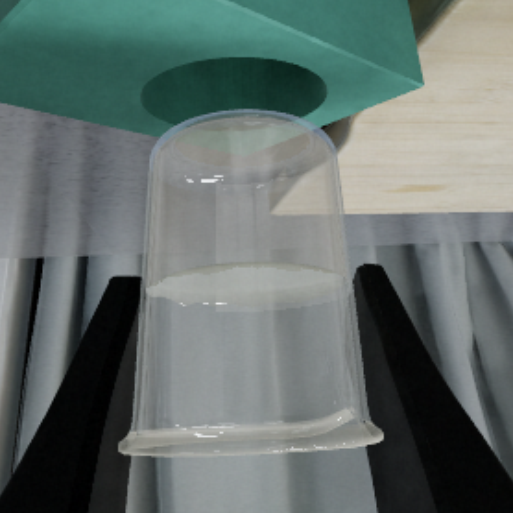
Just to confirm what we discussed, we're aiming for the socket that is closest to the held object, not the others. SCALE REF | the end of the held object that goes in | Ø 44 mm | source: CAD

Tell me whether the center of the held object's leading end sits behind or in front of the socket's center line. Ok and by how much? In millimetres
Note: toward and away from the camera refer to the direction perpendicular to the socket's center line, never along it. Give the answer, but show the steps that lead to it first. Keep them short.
Leading end at (243, 142), socket at (234, 99)
Gap along the axis ≈ 10.6 mm
Pushed straight in, it lands at (241, 101)
Its miss has a component of 2.5 px away from the viewer
Scale that way ≈ 1.57 px/mm
Offset = 2.5 / 1.57 = 1.6 mm
=> 1.6 mm behind
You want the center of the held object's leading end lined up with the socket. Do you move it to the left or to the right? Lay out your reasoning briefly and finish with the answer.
Leading end at (243, 142), socket at (234, 99)
Gap along the axis ≈ 10.6 mm
Pushed straight in, it lands at (241, 101)
Its miss has a component of 6.7 px to the right
Scale that way ≈ 4.04 px/mm
Offset = 6.7 / 4.04 = 1.7 mm
=> Left
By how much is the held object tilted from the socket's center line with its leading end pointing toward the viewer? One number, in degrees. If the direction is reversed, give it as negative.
-5
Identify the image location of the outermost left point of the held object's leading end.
(159, 145)
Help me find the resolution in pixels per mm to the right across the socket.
4.1
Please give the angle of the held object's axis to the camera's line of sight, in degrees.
67
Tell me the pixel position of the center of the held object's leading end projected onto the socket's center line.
(236, 140)
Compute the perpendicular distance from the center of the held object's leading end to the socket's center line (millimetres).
2.3
